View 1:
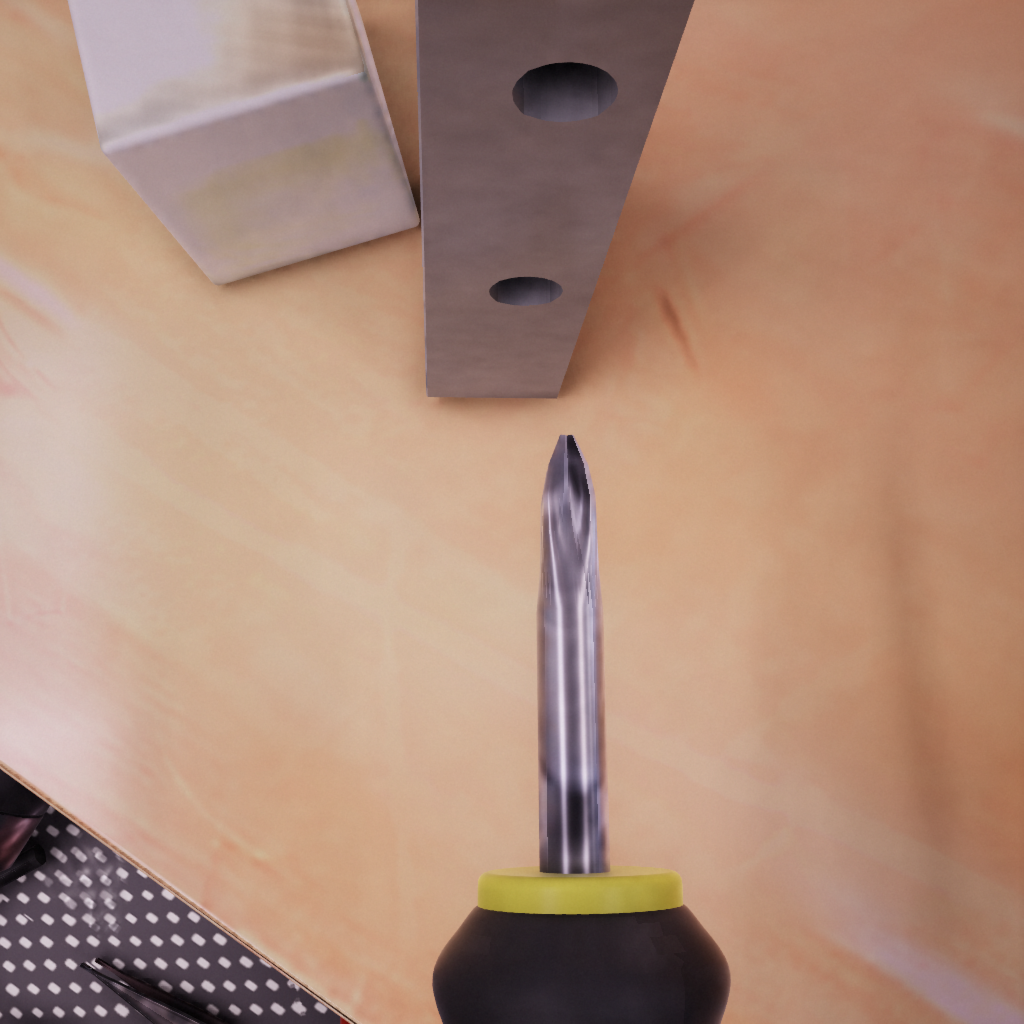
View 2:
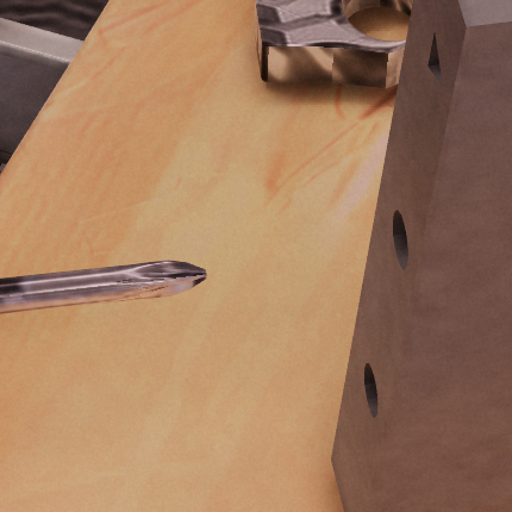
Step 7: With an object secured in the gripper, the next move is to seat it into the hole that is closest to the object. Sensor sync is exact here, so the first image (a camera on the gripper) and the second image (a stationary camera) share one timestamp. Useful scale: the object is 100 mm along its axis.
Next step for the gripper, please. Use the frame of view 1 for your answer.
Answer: Swing the object's back end 2° away from the viewer, pivoting on its leading end. Shift the object 2.7 mm toward the viewer. Then guide it straight in.
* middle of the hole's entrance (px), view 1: (564,94)
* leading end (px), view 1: (566,436)
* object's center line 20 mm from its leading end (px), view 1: (570,659)
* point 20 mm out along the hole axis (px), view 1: (568,295)
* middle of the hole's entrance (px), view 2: (400,239)
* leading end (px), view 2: (205,274)
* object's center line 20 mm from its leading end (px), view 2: (85,287)
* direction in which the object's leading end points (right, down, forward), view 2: [0.98, -0.11, 0.16]
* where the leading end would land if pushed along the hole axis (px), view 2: (398,248)
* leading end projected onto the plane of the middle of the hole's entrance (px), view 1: (560,109)
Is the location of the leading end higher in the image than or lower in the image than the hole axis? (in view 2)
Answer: lower
